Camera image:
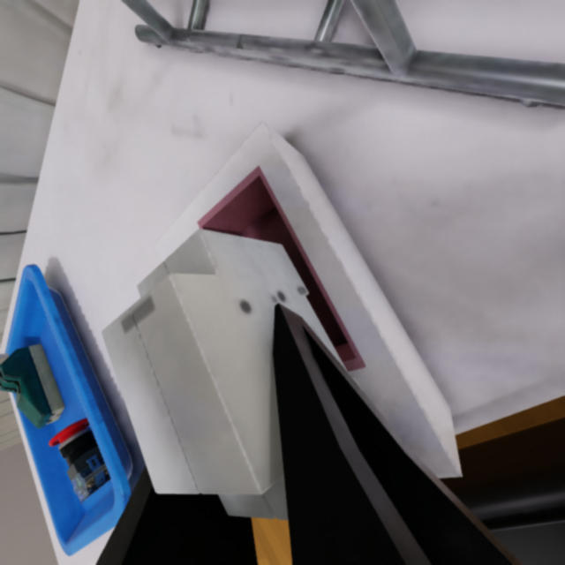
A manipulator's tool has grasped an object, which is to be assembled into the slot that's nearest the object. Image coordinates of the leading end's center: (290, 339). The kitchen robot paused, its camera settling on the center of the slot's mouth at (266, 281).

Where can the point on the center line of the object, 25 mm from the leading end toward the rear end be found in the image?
(250, 365)
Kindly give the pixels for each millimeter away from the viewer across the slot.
2.1
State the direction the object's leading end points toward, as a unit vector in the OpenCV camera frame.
[0.50, -0.10, 0.86]
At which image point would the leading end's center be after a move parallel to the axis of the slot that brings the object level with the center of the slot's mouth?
(291, 338)
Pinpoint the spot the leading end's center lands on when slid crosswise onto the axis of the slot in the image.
(264, 281)
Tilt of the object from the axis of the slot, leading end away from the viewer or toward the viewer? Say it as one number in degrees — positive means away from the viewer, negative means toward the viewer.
0
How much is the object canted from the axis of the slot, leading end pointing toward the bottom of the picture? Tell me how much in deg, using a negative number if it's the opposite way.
-1
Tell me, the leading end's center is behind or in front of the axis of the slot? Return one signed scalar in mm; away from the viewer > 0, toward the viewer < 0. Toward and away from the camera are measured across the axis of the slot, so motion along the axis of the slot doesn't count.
-3
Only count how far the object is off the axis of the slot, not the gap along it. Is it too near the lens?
Yes
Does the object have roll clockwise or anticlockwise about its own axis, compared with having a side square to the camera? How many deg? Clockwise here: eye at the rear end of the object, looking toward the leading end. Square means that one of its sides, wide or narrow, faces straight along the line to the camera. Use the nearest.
5 deg clockwise
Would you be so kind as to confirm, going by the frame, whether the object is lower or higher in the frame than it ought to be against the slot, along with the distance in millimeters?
Lower, 24 mm
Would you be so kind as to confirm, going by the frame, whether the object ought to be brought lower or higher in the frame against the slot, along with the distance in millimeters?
Higher, 24 mm
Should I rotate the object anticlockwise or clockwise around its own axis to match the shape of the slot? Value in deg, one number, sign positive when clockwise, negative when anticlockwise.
+1
